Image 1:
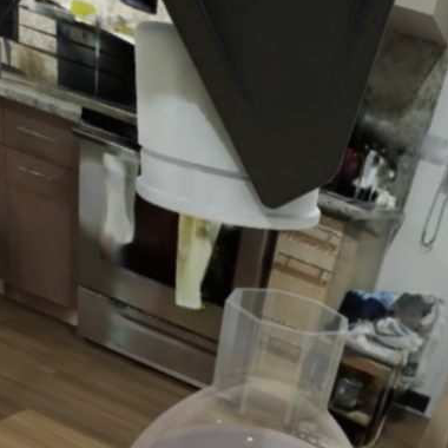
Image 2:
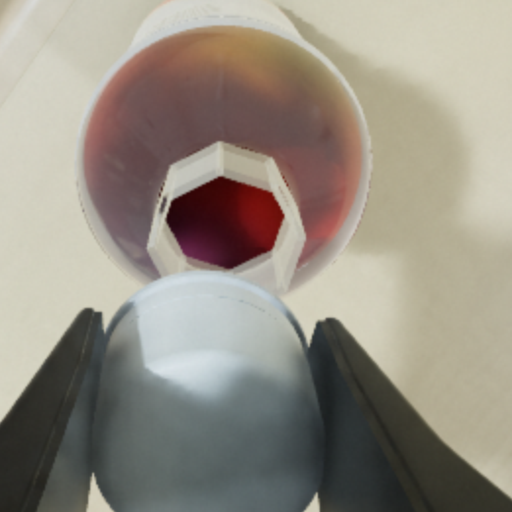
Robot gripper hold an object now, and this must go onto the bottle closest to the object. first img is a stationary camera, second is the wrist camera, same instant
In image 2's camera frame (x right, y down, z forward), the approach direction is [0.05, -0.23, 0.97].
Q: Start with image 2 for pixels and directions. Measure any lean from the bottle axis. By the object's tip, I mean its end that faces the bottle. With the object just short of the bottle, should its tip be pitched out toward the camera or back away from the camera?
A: Back away from the camera
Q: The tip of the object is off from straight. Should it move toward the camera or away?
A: away
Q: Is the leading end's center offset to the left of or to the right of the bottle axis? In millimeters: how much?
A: left, 3.4 mm
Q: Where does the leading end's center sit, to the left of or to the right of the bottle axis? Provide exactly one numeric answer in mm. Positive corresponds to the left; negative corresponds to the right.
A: 3.4
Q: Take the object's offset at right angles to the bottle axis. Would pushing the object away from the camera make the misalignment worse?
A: Yes
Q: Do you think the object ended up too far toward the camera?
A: No
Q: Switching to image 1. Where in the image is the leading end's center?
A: [232, 205]
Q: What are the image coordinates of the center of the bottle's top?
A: [291, 309]
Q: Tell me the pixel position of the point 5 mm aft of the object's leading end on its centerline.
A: [233, 175]
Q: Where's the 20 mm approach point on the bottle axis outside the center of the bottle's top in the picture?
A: [315, 206]
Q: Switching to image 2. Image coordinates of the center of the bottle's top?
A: [225, 243]
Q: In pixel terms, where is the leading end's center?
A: [203, 365]
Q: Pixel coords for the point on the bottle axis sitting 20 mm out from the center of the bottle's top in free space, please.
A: [227, 286]
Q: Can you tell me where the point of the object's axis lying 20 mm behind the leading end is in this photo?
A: [205, 444]
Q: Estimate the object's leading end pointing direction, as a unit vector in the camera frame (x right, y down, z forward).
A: [0.02, -0.33, 0.94]
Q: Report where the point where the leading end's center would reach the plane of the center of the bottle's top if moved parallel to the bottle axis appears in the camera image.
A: [205, 323]
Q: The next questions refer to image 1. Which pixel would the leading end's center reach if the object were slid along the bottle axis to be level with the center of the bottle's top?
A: [218, 290]
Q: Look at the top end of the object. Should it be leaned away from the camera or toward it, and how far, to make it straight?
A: Away from the camera, 2.5 degrees
